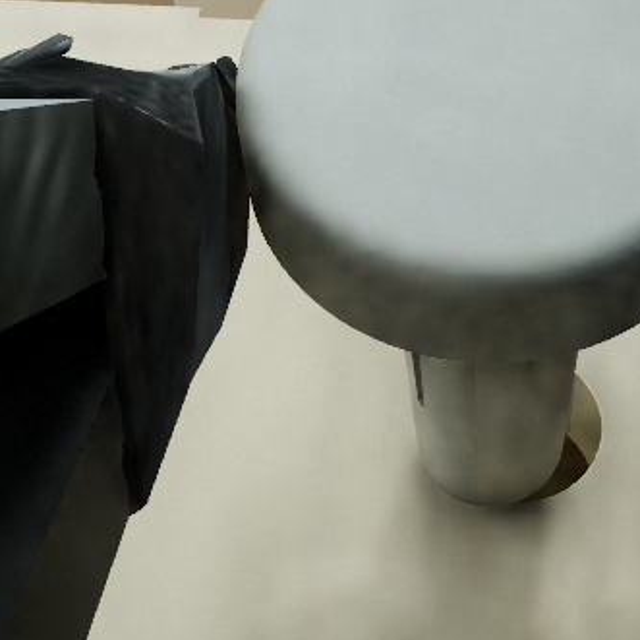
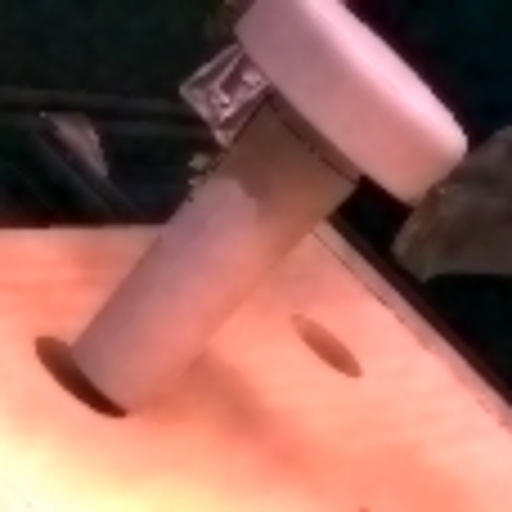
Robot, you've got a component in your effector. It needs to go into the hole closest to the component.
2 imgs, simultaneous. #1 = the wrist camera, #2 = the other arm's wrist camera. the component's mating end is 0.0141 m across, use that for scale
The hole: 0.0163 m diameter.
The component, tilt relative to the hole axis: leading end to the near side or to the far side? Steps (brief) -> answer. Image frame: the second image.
If it were straight, the component would be seen about 71° from end-on
It's seen about 76° from end-on
Its top leans 76 - 71 = 5° to the far side, so its leading end points to the near side
So: Near side
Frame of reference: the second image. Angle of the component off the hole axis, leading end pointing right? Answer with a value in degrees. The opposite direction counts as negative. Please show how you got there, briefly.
Leading end at (105, 381)
50 mm back along its center line: (350, 93)
If it were straight, that would be at (334, 86)
The difference has a component of 16.9 px right
At about 7.73 px/mm, that's 16.9 / 7.73 = 2.2 mm
Its top leans asin(2.2 / 50) = 3° that way, so its leading end points left
So: -3
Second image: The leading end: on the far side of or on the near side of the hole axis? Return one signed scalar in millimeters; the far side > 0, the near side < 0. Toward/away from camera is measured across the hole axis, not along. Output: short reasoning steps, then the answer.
The second image: leading end at (105, 381), hole at (81, 376)
The first image: leading end at (490, 438), hole at (516, 424)
Let g be the gap along the axis, d the offset away from the second image's camera, and s the offset to the right in the second image
s ≈ 3.0 mm
In the second image it looks 1.5 mm out along the axis: 0.94 g + 0.33 d = 1.5
In the first image it looks -1.5 mm out along the axis: 0.52 g - 0.8 d - 0.3 s = -1.5
Solving: g = 1.1 mm, d = 1.5 mm
So: 1.5
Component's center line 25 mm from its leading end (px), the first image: (492, 301)
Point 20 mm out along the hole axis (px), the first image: (524, 299)
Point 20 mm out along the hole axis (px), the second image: (168, 263)
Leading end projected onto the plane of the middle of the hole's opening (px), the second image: (100, 388)
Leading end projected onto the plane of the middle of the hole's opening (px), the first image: (490, 444)
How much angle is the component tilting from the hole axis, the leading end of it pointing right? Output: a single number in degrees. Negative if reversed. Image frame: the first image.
1
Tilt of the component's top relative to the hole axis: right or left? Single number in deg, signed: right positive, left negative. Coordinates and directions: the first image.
-1
